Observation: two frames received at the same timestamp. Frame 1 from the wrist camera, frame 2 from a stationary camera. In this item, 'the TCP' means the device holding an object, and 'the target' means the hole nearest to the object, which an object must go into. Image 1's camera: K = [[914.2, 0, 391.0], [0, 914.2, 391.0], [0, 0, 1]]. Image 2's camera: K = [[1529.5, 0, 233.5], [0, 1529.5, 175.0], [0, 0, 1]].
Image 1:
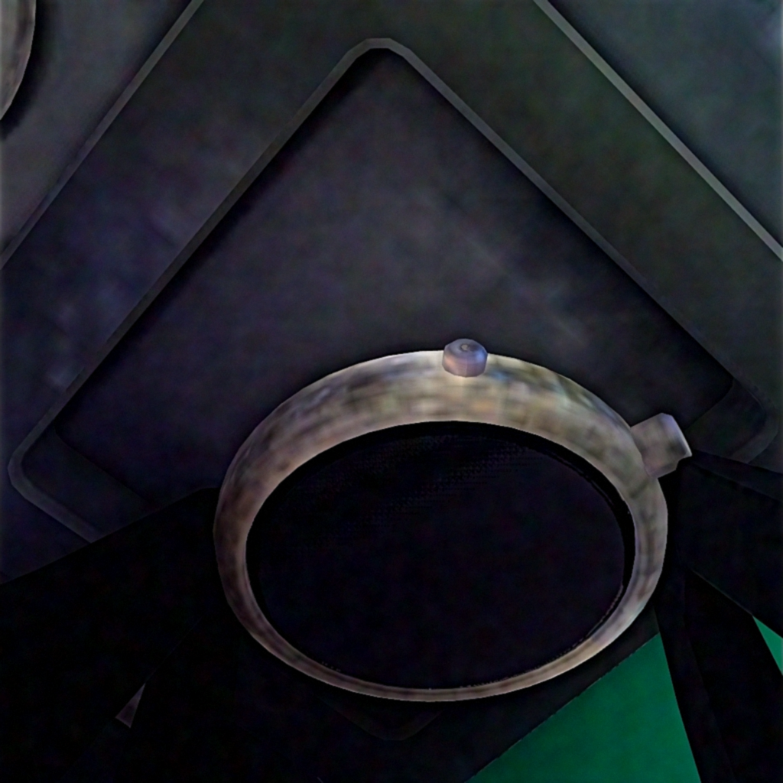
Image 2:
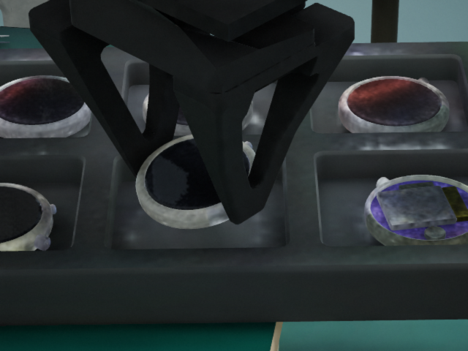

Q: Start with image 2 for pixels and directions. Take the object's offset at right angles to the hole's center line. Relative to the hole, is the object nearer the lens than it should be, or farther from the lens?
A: Nearer
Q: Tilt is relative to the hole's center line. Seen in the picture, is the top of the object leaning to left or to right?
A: left
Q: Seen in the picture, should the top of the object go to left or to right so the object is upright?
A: right
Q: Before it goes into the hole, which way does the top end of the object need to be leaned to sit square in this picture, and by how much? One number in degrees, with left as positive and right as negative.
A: -8.6°
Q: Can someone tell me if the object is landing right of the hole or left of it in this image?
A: It's landing right of it.
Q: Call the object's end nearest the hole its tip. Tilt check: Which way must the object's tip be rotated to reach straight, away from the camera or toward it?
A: The tip must be rotated 8.6° toward the camera.
